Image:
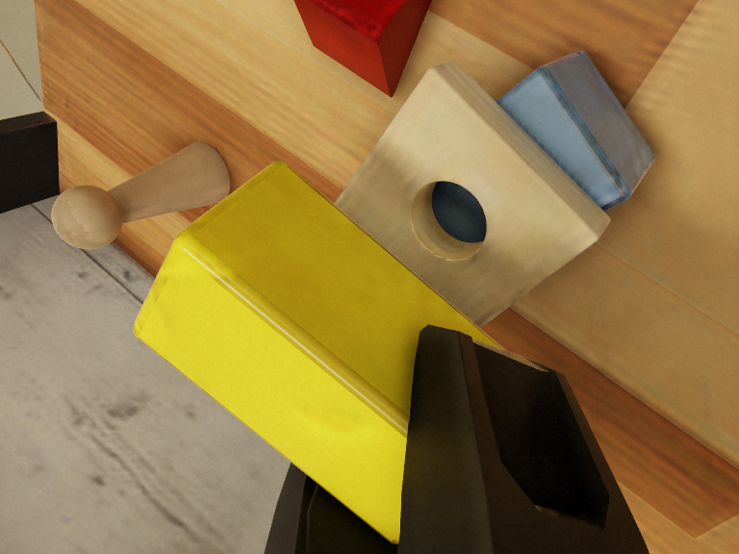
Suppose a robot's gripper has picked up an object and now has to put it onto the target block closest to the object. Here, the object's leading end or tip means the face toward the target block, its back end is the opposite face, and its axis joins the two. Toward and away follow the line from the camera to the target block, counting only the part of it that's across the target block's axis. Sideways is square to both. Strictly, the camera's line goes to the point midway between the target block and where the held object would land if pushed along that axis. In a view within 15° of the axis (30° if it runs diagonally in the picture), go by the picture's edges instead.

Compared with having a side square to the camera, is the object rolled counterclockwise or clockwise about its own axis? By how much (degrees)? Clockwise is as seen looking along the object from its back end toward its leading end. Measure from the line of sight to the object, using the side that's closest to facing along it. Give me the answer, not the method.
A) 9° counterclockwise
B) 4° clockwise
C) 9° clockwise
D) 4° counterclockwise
C
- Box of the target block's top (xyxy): [327, 63, 602, 348]
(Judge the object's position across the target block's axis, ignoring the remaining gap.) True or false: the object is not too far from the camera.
False
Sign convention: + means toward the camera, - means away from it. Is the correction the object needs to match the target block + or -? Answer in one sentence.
The correction is +.
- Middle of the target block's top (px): [444, 221]
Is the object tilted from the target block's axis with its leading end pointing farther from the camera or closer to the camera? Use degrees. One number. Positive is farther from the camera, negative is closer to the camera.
3
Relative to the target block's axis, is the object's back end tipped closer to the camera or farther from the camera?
Closer
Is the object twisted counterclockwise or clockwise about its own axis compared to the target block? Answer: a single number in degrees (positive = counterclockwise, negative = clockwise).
-1
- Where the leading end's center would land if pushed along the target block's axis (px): [419, 263]
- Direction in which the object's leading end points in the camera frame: [0.39, -0.54, 0.75]
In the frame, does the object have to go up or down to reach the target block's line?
It has to go up in the frame.
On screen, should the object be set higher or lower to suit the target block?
higher
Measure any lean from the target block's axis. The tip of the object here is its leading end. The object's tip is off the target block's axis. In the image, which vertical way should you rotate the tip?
Down
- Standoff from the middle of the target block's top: 19.9 mm
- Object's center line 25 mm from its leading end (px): [310, 394]
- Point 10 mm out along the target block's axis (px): [421, 239]
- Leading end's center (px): [370, 305]
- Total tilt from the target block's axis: 11°
